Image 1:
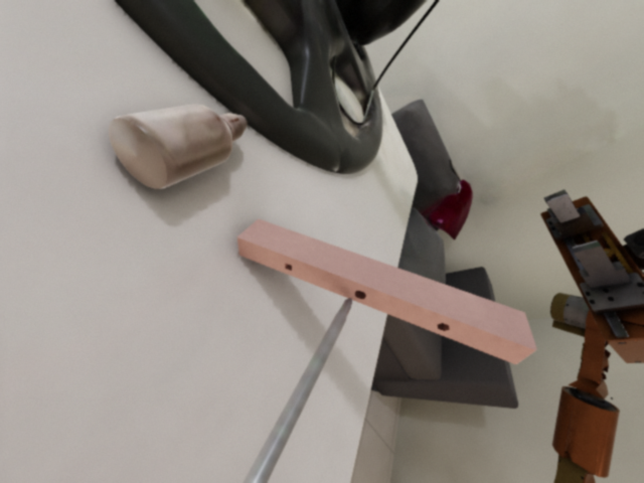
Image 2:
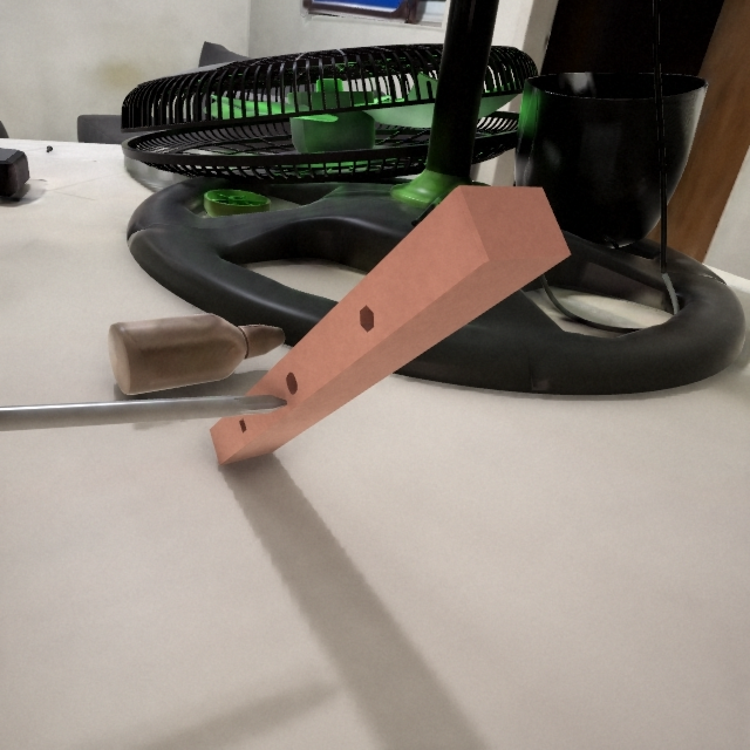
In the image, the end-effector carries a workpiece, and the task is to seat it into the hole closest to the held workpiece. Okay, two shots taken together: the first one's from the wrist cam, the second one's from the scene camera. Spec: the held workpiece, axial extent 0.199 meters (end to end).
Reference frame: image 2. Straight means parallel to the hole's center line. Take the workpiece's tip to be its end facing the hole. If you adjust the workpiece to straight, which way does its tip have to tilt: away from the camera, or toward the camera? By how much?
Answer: Away from the camera, 6.1 degrees
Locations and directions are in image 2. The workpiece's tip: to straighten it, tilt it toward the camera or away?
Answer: Away, by 6.1°.
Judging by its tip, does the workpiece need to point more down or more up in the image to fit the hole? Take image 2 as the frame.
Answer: up
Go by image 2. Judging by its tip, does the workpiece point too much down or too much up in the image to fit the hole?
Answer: down
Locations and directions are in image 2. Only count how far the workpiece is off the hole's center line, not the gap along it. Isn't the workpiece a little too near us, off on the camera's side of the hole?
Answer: No
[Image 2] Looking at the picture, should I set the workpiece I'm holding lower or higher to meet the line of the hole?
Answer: higher
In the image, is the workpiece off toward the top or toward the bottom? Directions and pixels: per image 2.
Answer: Bottom
